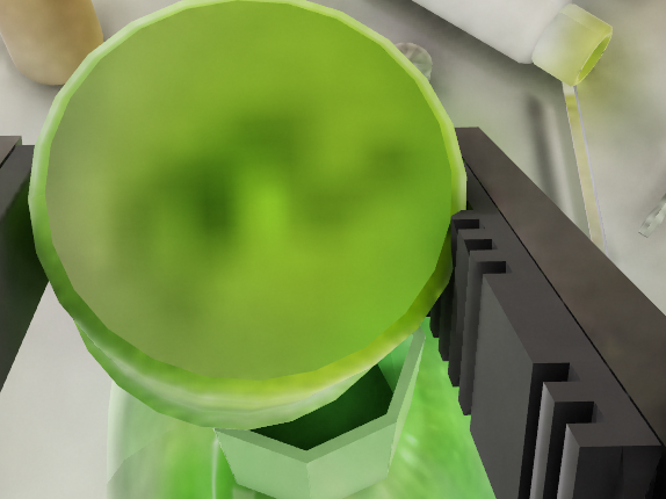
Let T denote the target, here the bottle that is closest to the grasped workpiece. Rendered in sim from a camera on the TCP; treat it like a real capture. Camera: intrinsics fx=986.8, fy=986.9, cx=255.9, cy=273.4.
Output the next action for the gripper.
Swing the grasped workpiece's top 2.3 deg left and 12.6 deg farther from the camera, pivoting on its leading end. Move the grasped workpiece 6.3 mm right and 3.1 mm closer to the camera. Then slide it straight on.
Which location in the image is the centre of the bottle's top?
[301, 340]
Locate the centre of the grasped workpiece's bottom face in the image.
[235, 258]
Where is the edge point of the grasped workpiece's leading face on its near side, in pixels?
[257, 430]
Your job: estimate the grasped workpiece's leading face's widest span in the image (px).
340
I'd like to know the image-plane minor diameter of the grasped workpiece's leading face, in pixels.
328
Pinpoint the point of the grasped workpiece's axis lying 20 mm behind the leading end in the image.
[230, 207]
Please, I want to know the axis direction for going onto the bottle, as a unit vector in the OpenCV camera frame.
[0.07, 0.41, 0.91]
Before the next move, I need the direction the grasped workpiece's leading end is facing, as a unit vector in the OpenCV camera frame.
[0.00, 0.21, 0.98]
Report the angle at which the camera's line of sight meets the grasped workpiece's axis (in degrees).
13.3
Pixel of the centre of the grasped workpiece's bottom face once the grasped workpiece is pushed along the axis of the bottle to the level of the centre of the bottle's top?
[249, 325]
